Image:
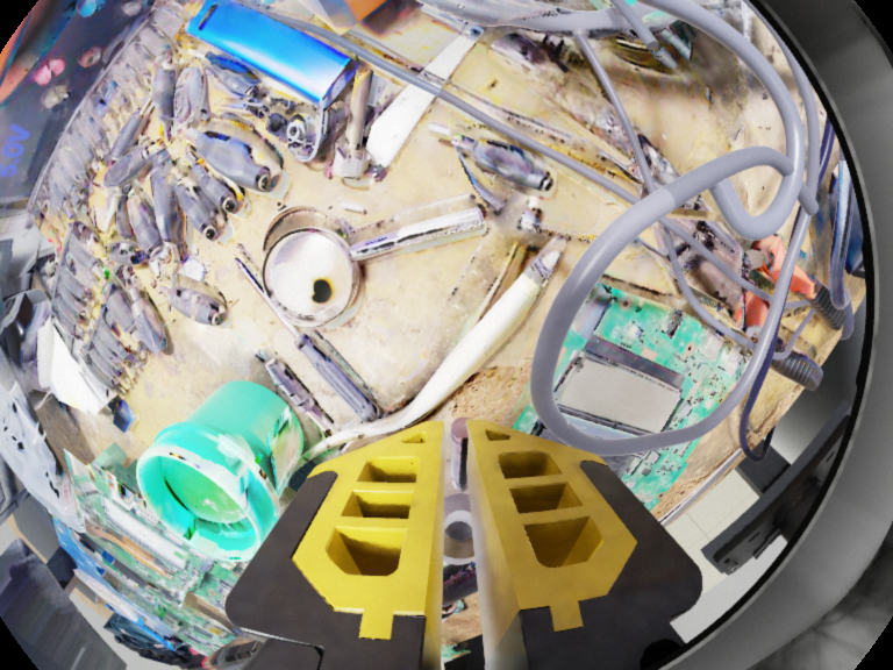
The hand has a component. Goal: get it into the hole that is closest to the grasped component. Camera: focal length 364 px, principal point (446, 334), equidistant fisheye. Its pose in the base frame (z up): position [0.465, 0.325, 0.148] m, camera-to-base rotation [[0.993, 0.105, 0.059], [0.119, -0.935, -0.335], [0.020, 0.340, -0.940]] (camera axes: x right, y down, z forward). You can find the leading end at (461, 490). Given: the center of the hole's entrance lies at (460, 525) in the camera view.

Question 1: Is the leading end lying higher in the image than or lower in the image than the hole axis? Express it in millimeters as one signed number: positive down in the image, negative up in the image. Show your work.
Leading end at (461, 490), hole at (460, 525)
Gap along the axis ≈ 15.4 mm
Pushed straight in, it lands at (460, 501)
Its miss has a component of 23.9 px up in the image
Scale that way ≈ 2.58 px/mm
Offset = 23.9 / 2.58 = 9.3 mm
=> -9.3
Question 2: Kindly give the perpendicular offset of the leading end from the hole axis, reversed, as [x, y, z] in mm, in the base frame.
[0.4, -4.6, 8.1]
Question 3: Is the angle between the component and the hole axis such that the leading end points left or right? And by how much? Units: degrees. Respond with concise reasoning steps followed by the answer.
Leading end at (461, 490)
30 mm back along its center line: (463, 441)
If it were straight, that would be at (465, 459)
The difference has a component of 1.4 px left
At about 3.81 px/mm, that's 1.4 / 3.81 = 0.4 mm
Its tail end leans asin(0.4 / 30) = 1° that way, so its leading end points right
=> Right, 1°
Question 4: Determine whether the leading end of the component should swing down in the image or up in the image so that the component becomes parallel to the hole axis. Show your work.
Leading end at (461, 490)
30 mm back along its center line: (463, 441)
If it were straight, that would be at (465, 459)
The difference has a component of 18.6 px up in the image
At about 3.48 px/mm, that's 18.6 / 3.48 = 5.3 mm
Its tail end leans asin(5.3 / 30) = 10° that way, so its leading end points down in the image
=> Up
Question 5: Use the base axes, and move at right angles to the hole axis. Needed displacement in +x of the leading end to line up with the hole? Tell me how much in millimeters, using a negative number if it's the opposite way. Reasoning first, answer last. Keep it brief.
Move right ≈ 0.0 mm, along [0.99, 0.12, 0.02]
Move down in the image ≈ 9.3 mm, along [0.04, -0.50, 0.87]
x: 0.0 × 0.99 + 9.3 × 0.04 = 0.4 mm
=> 0.4
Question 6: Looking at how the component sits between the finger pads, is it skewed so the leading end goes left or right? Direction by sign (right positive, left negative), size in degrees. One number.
0
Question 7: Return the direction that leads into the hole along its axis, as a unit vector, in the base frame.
[0.12, -0.86, -0.50]
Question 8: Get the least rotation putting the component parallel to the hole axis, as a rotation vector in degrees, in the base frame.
[10, 2, 0]
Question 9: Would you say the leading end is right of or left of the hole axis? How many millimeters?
0.0 mm
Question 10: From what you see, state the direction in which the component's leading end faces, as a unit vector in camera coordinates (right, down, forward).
[0.01, 0.77, 0.64]
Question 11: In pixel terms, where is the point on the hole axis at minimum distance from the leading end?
(462, 517)
